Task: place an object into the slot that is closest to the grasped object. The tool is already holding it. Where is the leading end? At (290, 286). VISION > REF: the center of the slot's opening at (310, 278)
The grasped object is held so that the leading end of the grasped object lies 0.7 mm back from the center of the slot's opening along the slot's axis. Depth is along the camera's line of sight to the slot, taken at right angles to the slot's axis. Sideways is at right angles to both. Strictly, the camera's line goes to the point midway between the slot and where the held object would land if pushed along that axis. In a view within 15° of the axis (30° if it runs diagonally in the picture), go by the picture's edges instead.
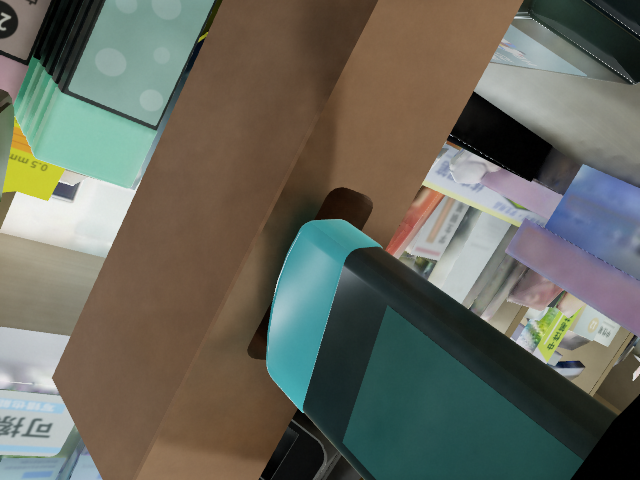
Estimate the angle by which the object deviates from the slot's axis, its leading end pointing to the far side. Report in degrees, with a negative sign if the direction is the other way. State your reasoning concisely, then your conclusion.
If it were straight, the object would be seen about 49° from end-on
It's seen about 48° from end-on
Its tail end leans 49 - 48 = 1° to the near side, so its leading end points to the far side
Answer: 1
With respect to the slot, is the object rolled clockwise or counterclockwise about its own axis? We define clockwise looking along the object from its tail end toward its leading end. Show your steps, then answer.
Across its leading end, its midline runs from (277, 336) to (303, 234)
Matched to the slot, that would run from (264, 336) to (316, 235)
So it's rolled about 16° counterclockwise
Answer: Counterclockwise
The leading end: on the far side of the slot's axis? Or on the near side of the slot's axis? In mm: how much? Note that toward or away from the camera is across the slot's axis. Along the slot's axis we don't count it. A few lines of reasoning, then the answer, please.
Leading end at (290, 286), slot at (310, 278)
Gap along the axis ≈ 0.7 mm
Pushed straight in, it lands at (288, 285)
Its miss has a component of 12.3 px to the near side
Scale that way ≈ 3.71 px/mm
Offset = 12.3 / 3.71 = 3.3 mm
Answer: Near side, 3.3 mm
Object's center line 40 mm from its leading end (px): (459, 439)
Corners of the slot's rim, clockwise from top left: (333, 182), (378, 199), (290, 361), (241, 358)
